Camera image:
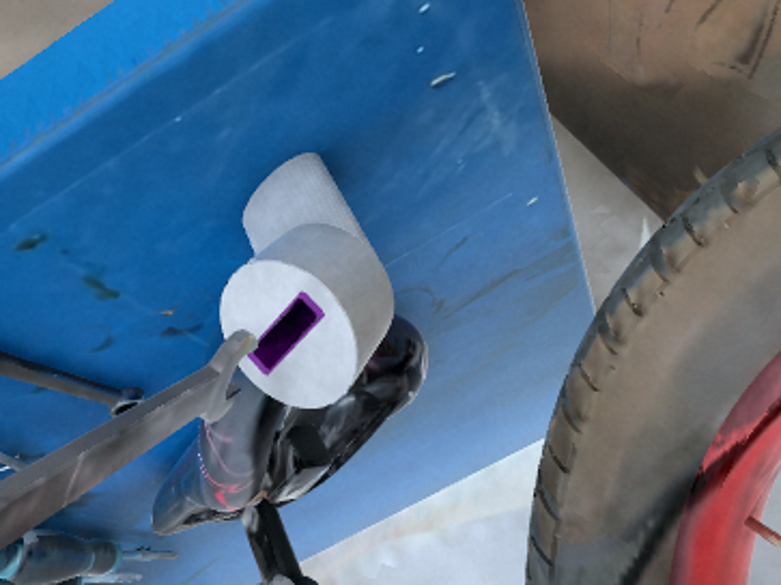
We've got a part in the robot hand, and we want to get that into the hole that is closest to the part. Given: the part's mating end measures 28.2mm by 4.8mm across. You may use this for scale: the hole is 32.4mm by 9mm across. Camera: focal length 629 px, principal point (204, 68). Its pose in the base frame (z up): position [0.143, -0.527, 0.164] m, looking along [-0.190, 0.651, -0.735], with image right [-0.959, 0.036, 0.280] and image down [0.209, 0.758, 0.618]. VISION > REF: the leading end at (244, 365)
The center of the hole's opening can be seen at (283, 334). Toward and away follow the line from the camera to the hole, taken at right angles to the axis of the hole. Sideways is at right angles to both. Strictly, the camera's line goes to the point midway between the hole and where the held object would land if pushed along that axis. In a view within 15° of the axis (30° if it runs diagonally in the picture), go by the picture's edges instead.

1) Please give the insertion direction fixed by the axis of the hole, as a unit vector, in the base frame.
[-0.72, 0.45, -0.53]

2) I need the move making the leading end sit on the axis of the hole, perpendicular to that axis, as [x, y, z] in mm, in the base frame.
[-4.3, -4.3, 2.1]

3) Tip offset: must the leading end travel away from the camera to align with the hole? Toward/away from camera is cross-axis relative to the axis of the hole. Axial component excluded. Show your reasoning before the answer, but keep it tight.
Leading end at (244, 365), hole at (283, 334)
Gap along the axis ≈ 17.7 mm
Pushed straight in, it lands at (269, 338)
Its miss has a component of 13.1 px away from the camera
Scale that way ≈ 2.23 px/mm
Offset = 13.1 / 2.23 = 5.9 mm
Answer: No

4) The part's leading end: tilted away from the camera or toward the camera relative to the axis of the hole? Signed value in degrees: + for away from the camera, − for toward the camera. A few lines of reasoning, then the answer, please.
Leading end at (244, 365)
50 mm back along its center line: (162, 415)
If it were straight, that would be at (147, 465)
The difference has a component of 35.3 px toward the camera
At about 2.54 px/mm, that's 35.3 / 2.54 = 13.9 mm
Its rear end leans asin(13.9 / 50) = 16° that way, so its leading end points away from the camera
Answer: 16

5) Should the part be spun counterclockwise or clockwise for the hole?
Clockwise

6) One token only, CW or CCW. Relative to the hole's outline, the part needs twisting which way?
CW
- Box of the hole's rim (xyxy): [250, 296, 319, 370]
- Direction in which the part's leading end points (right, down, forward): [0.47, 0.15, 0.87]
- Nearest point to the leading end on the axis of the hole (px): (258, 361)
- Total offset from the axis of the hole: 6.4 mm
